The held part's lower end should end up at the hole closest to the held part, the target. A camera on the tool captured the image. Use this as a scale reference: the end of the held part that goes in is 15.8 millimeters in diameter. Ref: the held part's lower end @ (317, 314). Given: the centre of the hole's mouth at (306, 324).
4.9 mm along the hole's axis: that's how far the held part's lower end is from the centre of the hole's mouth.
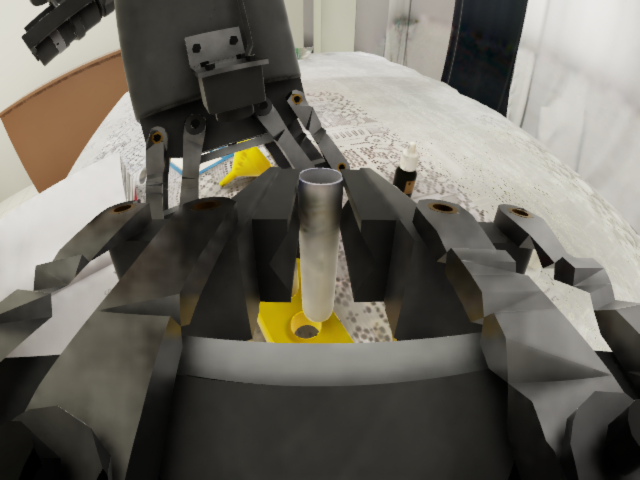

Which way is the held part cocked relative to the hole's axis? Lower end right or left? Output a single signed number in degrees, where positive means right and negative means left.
-1

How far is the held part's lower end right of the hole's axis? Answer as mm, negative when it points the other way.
+6.3

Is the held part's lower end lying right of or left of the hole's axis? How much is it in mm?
right, 6.3 mm

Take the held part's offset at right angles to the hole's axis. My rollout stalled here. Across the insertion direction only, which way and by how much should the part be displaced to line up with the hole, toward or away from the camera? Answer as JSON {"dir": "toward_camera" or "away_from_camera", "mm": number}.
{"dir": "toward_camera", "mm": 3.5}

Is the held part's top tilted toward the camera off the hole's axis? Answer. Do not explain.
no

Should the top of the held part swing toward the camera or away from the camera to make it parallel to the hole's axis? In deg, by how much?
toward, 13°
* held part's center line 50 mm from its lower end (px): (319, 235)
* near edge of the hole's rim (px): (306, 338)
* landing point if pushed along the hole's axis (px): (317, 318)
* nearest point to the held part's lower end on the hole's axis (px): (305, 320)
